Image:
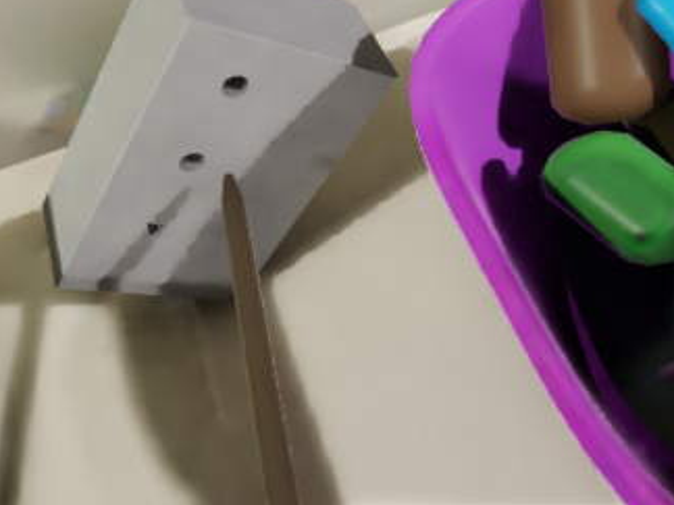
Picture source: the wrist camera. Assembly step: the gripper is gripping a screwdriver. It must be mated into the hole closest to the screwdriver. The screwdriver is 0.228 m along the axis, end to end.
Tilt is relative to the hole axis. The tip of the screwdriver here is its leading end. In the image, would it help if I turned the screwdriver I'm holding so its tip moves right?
No

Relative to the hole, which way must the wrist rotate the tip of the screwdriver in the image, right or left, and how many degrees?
Left, 7 degrees

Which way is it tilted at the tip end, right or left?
right

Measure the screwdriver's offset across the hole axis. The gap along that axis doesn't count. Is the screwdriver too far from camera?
No

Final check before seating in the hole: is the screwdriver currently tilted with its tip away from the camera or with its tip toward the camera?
It is tilted with its tip 6° away from the camera.

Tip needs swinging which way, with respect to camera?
Toward the camera.

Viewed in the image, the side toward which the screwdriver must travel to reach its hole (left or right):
Left

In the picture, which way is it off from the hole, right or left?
right

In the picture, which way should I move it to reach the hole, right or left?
left
